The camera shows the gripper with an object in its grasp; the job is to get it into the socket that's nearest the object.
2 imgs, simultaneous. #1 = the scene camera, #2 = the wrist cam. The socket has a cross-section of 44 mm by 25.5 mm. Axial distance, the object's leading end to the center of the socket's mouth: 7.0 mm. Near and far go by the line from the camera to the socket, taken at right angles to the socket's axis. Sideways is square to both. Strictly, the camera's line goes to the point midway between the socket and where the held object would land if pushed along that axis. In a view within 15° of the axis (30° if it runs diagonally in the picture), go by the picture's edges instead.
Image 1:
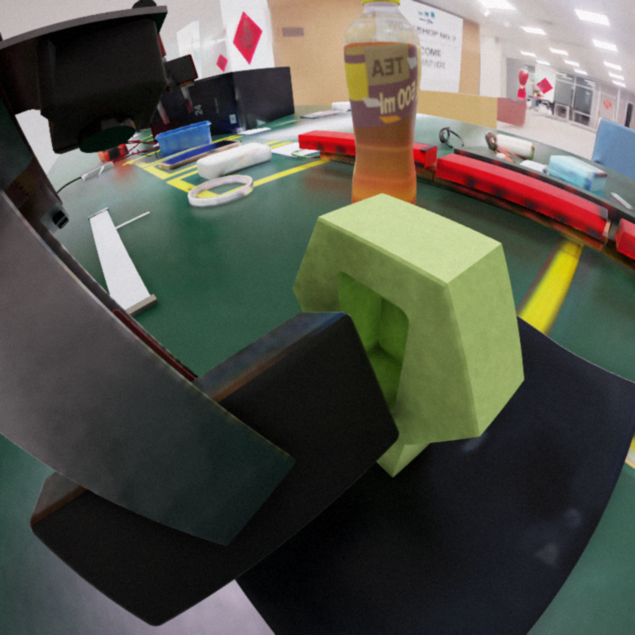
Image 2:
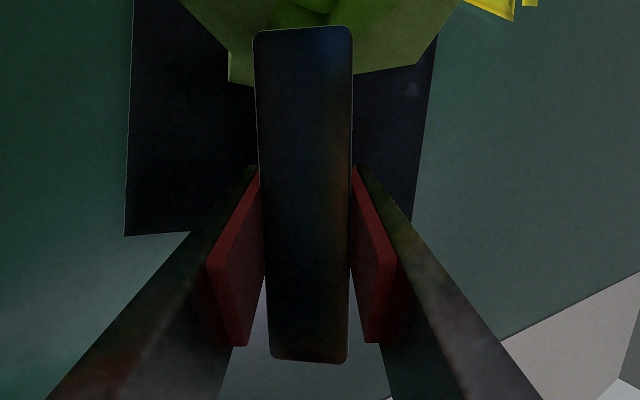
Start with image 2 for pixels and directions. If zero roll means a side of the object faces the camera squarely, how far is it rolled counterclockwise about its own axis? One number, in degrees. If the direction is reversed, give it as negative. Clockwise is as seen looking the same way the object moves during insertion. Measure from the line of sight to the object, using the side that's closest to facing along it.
8
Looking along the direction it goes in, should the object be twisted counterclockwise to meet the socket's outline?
No.
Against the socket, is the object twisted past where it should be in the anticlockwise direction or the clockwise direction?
anticlockwise
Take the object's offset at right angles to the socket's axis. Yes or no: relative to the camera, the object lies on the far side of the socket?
Yes
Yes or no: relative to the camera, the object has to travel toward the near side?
Yes
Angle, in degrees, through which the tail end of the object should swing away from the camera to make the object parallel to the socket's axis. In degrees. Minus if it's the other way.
-1
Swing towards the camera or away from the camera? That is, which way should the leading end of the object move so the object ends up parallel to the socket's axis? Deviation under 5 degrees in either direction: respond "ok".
ok
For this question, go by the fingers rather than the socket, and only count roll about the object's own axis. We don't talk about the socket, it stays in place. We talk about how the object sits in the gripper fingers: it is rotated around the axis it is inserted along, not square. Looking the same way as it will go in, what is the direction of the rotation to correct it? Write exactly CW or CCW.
CW
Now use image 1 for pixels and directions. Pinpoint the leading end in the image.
(353,373)
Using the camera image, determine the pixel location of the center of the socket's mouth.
(368,349)
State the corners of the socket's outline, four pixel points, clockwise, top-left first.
(336,267), (410,314), (392,416), (341,370)
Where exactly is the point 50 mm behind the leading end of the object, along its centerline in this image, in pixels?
(207,484)
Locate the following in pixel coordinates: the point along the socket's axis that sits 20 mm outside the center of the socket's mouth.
(313,386)
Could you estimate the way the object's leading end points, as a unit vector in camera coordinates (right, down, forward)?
[0.74, -0.49, 0.47]
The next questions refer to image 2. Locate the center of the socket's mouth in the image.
(315,29)
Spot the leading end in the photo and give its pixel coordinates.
(313,61)
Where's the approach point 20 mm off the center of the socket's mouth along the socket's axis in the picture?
(310,102)
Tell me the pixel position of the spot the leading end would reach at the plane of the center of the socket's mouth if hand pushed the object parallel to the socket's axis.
(314,37)
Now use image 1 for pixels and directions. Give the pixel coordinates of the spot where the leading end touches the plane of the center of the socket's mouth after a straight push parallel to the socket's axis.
(371,360)
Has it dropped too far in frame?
Yes
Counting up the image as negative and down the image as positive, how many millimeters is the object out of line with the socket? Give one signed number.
+3.2 mm
